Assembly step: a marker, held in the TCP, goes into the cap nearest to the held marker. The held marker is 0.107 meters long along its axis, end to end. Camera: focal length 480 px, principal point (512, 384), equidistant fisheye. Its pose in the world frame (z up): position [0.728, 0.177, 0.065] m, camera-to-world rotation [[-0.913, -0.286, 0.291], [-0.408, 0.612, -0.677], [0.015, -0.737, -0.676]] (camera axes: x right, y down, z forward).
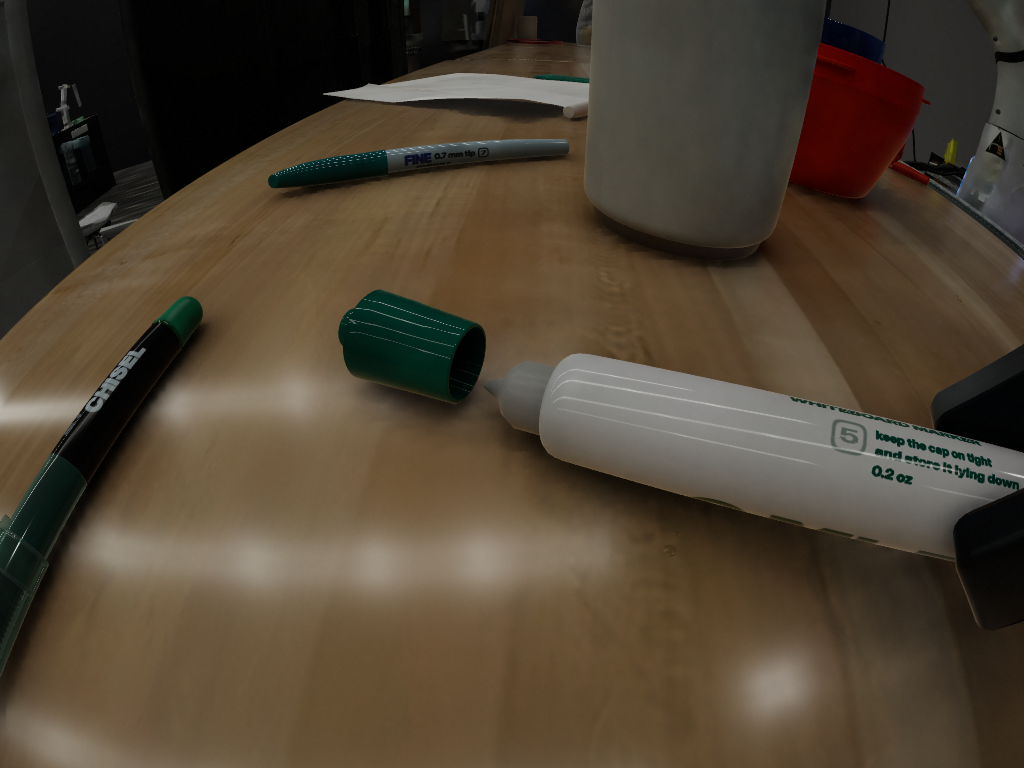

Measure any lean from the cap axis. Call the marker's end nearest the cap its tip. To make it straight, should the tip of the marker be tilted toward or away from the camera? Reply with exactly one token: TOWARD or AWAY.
TOWARD

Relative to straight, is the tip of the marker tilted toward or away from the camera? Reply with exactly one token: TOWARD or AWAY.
AWAY

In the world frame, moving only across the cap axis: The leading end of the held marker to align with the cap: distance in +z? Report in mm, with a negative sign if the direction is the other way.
2.6
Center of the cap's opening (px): (468, 364)
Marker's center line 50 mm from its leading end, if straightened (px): (760, 472)
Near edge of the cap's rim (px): (453, 358)

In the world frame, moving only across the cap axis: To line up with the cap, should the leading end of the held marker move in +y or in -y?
-y
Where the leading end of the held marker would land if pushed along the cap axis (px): (465, 378)
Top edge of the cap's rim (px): (479, 327)

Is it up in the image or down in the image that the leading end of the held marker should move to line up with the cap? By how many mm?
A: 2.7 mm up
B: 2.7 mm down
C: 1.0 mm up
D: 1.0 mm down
A

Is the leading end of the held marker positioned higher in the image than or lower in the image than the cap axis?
Lower
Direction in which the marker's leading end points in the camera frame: [-0.85, -0.20, 0.49]

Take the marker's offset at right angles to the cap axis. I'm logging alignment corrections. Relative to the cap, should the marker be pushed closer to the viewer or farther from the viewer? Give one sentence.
It should be pushed closer to the viewer.

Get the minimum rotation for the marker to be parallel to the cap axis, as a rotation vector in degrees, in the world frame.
[0, -11, 6]

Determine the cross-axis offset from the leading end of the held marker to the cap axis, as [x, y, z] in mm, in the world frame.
[0.0, -1.2, 2.6]
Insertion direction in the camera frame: [-0.91, -0.29, 0.29]
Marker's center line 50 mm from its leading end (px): (775, 455)

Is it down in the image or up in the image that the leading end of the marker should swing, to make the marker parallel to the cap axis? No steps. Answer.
Up

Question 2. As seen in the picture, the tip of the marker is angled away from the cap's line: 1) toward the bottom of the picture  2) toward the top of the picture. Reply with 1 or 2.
1

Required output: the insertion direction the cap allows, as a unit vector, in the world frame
[1.00, 0.00, 0.00]
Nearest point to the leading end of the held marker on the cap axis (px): (488, 370)
